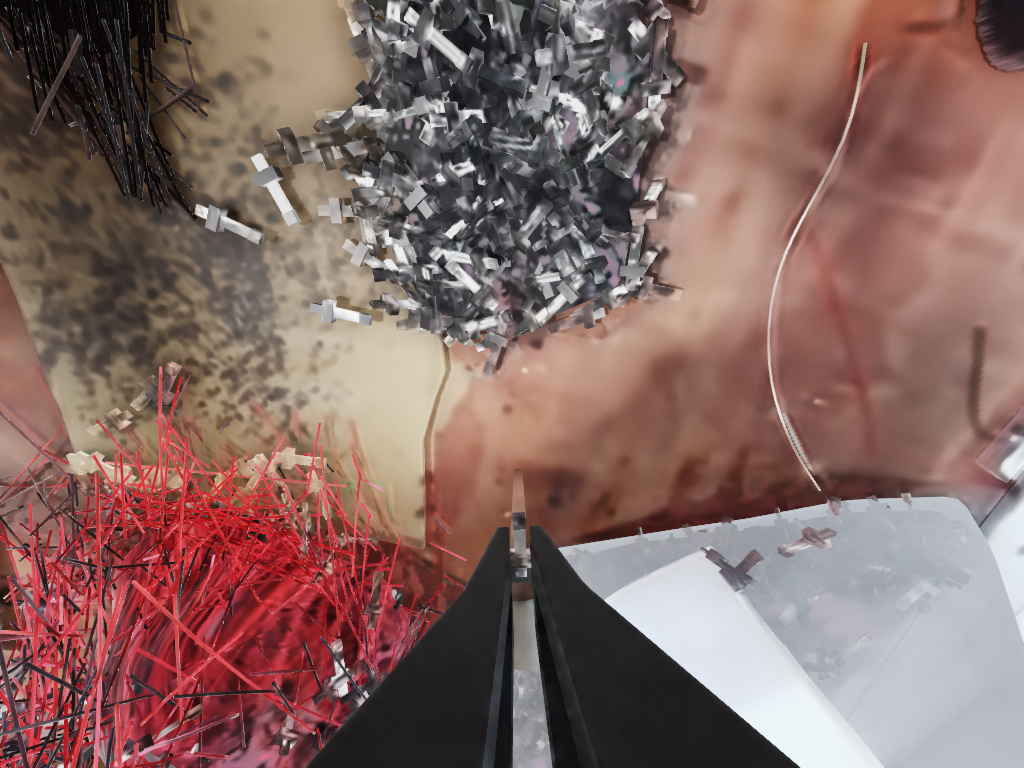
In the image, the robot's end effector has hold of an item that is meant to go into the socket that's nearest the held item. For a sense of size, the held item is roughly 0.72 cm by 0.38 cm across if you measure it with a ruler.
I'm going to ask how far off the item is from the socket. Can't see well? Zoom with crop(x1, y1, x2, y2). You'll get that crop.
crop(460, 490, 590, 620)
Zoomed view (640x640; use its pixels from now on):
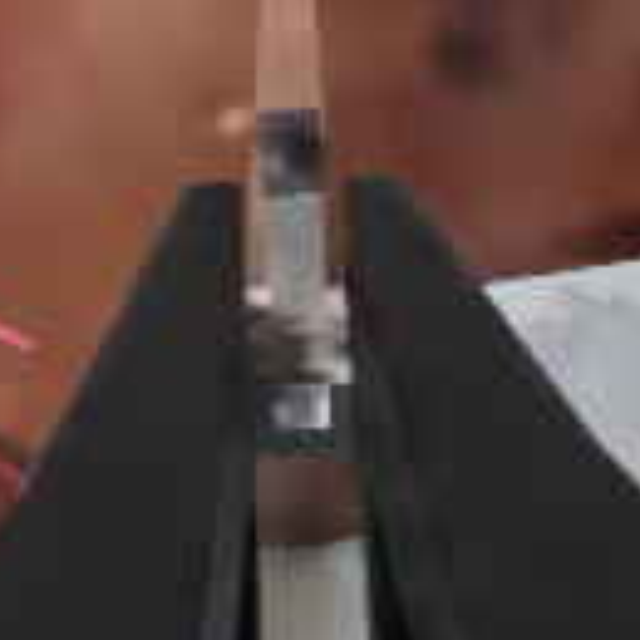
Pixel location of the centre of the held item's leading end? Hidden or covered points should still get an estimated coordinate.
(302, 419)
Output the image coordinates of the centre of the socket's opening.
(293, 416)
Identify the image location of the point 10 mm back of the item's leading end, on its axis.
(296, 276)
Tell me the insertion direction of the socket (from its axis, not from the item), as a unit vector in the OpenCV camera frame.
[0.03, 0.93, 0.36]
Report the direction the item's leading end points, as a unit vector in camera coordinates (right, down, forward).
[0.04, 0.94, 0.34]
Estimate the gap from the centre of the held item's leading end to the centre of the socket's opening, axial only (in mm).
2
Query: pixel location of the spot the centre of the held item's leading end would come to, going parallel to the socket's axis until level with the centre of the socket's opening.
(303, 449)
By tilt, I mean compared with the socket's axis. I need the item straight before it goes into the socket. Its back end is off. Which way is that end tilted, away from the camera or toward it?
Away from the camera.
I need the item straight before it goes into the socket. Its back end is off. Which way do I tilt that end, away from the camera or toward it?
Toward the camera.
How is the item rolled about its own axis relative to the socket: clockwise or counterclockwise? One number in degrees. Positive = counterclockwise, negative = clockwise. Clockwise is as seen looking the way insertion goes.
1.1
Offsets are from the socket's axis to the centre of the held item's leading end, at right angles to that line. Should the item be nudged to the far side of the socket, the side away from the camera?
Yes
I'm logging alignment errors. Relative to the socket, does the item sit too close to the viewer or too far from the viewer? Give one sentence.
It sits too close to the viewer.
